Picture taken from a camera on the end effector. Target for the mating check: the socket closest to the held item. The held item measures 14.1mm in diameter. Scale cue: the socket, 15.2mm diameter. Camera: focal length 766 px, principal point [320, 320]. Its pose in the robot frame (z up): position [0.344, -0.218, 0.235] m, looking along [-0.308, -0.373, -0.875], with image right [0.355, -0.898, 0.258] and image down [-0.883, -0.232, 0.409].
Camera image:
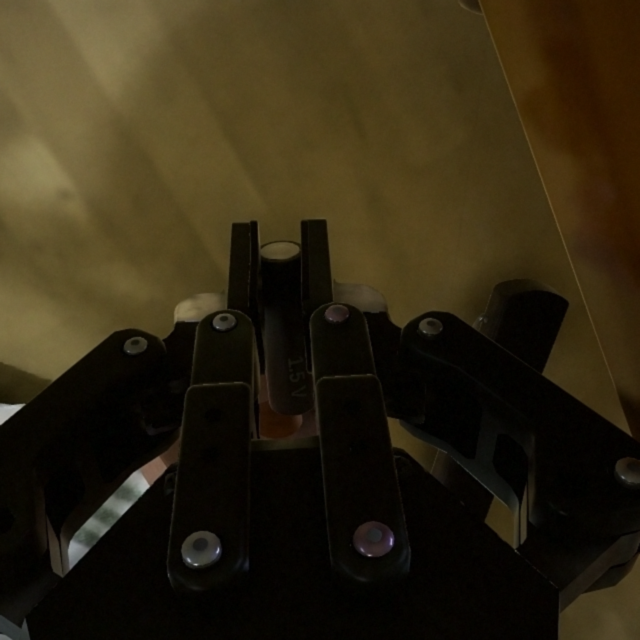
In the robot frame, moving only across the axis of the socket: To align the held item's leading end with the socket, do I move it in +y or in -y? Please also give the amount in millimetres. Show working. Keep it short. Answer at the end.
Move right ≈ -5.1 mm, along [0.31, -0.92, 0.23]
Move away from the camera ≈ -4.6 mm, along [0.32, -0.13, -0.94]
y: -5.1 × -0.92 + -4.6 × -0.13 = 5.3 mm
=> +y, 5.3 mm

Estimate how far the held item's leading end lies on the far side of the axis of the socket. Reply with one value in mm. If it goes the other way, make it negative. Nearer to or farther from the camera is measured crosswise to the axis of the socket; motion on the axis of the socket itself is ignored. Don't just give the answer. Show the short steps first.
Leading end at [293, 405], socket at [275, 418]
Gap along the axis ≈ 0.8 mm
Pushed straight in, it lands at [293, 407]
Its miss has a component of 11.6 px away from the camera
Scale that way ≈ 2.5 px/mm
Offset = 11.6 / 2.5 = 4.6 mm
=> 4.6

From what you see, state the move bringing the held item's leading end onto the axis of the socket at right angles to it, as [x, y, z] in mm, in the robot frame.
[-3.1, 5.3, 3.1]

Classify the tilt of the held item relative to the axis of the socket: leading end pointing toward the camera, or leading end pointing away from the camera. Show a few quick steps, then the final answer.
If it were straight, the held item would be seen about 44° from end-on
It's seen about 53° from end-on
Its rear end leans 53 - 44 = 9° away from the camera, so its leading end points toward the camera
=> Toward

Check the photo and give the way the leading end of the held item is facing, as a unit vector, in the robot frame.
[-0.89, -0.44, -0.09]

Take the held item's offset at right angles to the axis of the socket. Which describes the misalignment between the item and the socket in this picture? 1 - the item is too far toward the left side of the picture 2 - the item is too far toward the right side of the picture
2

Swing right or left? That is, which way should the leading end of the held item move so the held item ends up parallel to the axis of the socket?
Left

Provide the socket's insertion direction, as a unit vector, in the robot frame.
[-0.89, -0.37, -0.25]

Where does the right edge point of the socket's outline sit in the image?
[302, 419]

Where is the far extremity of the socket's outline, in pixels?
[276, 399]

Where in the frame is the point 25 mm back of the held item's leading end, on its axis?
[287, 333]

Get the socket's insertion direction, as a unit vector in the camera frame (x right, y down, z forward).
[-0.05, 0.77, 0.64]

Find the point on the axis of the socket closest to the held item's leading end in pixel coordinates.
[275, 416]
